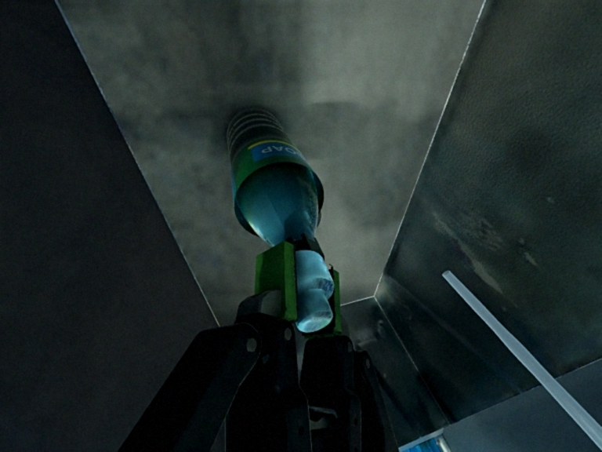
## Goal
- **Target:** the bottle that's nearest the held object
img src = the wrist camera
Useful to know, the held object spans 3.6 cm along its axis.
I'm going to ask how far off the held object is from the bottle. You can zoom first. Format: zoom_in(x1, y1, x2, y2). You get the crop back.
zoom_in(250, 230, 370, 350)
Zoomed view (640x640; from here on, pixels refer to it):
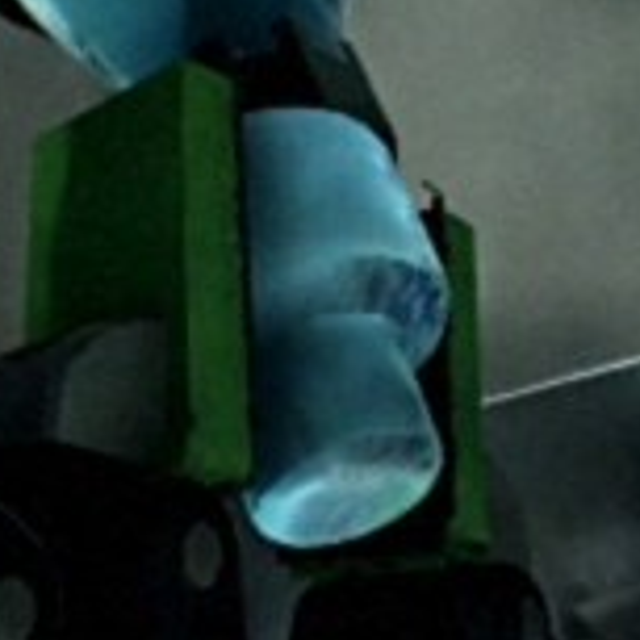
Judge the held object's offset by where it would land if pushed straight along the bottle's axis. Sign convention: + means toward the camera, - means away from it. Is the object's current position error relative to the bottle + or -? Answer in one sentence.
The error is +.
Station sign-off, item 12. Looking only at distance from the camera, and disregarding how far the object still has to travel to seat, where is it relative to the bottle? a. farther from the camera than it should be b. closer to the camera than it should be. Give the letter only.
b
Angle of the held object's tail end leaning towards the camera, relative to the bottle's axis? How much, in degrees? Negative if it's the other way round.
0
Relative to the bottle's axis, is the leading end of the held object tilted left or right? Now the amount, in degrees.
1° left
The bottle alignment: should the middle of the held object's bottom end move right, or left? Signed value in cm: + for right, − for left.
+0.5
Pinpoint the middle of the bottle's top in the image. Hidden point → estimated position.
[293, 197]
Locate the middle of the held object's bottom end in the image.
[249, 209]
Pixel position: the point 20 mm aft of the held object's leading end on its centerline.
[301, 355]
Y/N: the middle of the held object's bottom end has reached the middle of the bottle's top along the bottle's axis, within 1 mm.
No
